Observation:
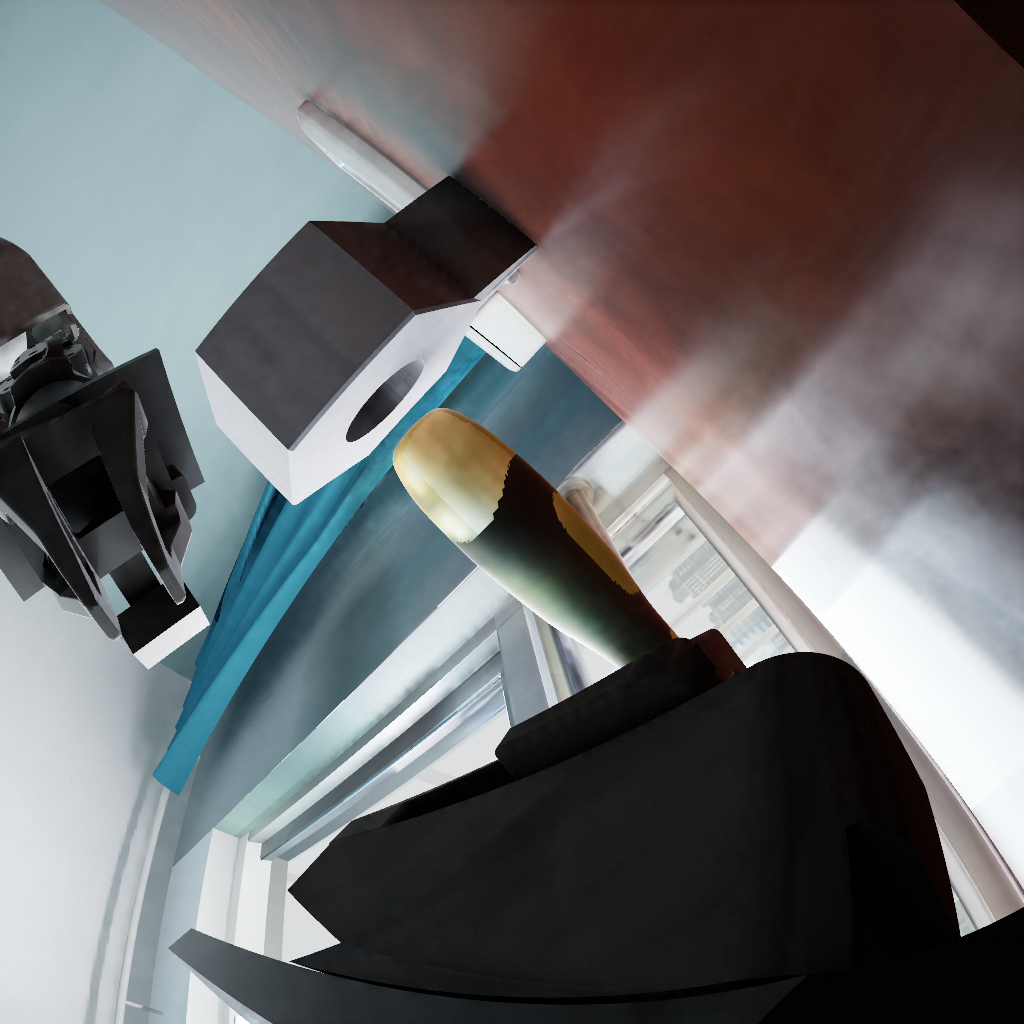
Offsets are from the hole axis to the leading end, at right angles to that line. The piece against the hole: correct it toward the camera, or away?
toward the camera
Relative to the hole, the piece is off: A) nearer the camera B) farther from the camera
B
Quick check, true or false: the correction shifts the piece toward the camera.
True
